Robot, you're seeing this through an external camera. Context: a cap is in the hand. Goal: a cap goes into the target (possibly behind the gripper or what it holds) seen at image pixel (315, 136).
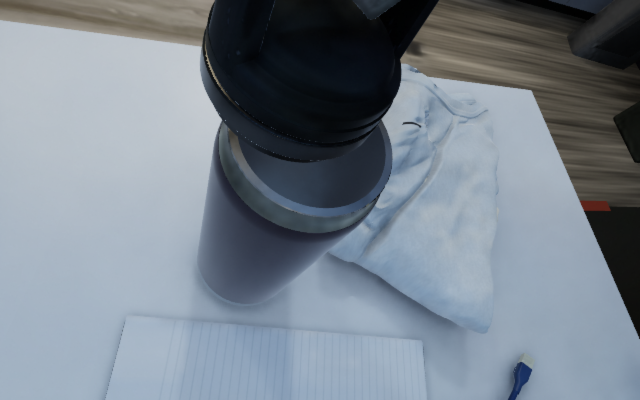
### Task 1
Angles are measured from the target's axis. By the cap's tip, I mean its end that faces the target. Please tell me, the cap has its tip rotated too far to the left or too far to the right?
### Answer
Too far to the left.
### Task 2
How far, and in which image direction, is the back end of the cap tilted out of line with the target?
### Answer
2° to the right
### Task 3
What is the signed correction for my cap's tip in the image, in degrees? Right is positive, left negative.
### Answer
2°
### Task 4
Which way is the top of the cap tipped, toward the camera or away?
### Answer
away
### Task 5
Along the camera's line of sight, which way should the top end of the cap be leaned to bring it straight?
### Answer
Toward the camera
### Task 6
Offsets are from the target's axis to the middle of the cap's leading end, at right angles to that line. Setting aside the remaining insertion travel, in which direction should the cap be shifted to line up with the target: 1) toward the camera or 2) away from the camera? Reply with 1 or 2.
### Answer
1
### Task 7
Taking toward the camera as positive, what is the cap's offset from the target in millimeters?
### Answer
-8.8 mm
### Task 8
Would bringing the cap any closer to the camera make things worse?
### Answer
No
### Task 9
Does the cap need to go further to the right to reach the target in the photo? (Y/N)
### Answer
Y
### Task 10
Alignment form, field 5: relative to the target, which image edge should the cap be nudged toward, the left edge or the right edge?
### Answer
Right edge
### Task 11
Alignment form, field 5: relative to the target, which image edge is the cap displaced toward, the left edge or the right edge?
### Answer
Left edge
